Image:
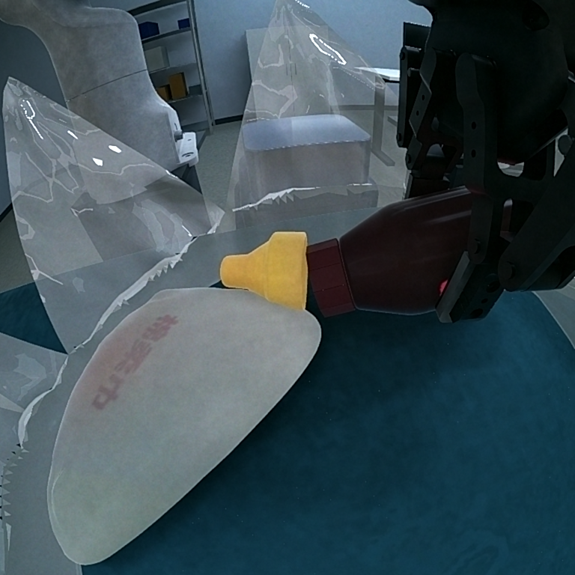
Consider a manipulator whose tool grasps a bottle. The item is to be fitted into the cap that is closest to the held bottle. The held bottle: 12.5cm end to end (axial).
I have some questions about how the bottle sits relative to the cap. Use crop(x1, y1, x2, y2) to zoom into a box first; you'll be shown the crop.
crop(230, 200, 470, 440)
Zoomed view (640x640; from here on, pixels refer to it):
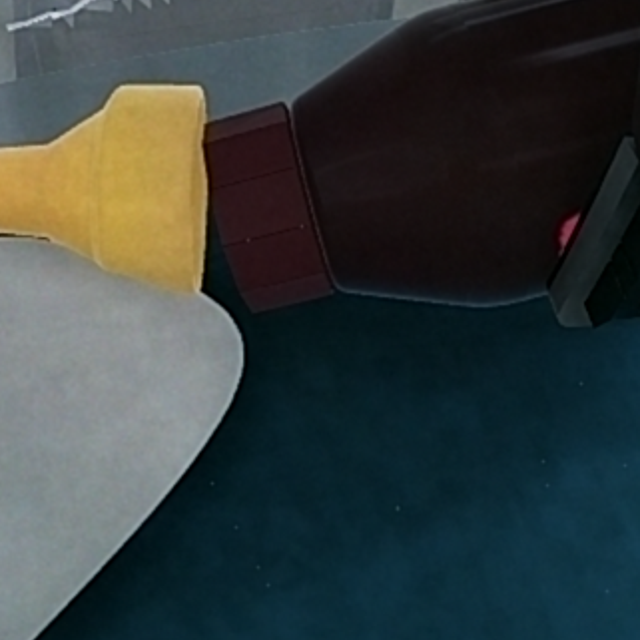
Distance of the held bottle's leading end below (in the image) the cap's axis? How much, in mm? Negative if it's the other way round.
4.4
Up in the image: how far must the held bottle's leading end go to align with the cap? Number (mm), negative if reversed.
4.4
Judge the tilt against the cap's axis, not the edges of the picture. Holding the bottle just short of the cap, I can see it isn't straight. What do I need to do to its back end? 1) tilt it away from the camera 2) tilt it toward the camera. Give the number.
1
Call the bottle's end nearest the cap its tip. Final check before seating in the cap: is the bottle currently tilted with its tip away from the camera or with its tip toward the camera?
It is tilted with its tip 8° away from the camera.
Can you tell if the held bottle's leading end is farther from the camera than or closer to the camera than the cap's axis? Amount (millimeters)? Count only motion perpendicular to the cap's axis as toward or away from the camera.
Unclear from this view: probably between 27.0 mm closer and 3.0 mm closer. A closer look or another angle would help.
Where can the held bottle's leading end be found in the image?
(232, 217)
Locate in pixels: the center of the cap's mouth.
(200, 194)
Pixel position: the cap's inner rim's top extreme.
(202, 97)
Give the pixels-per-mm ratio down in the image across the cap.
5.0
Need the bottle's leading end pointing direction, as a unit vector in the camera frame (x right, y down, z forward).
[-0.93, 0.24, 0.26]
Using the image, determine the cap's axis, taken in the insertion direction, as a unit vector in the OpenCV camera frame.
[-0.99, -0.03, 0.13]
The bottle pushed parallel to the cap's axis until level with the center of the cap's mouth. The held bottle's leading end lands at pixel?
(197, 216)
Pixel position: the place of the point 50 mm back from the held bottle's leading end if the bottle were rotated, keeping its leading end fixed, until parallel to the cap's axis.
(488, 225)
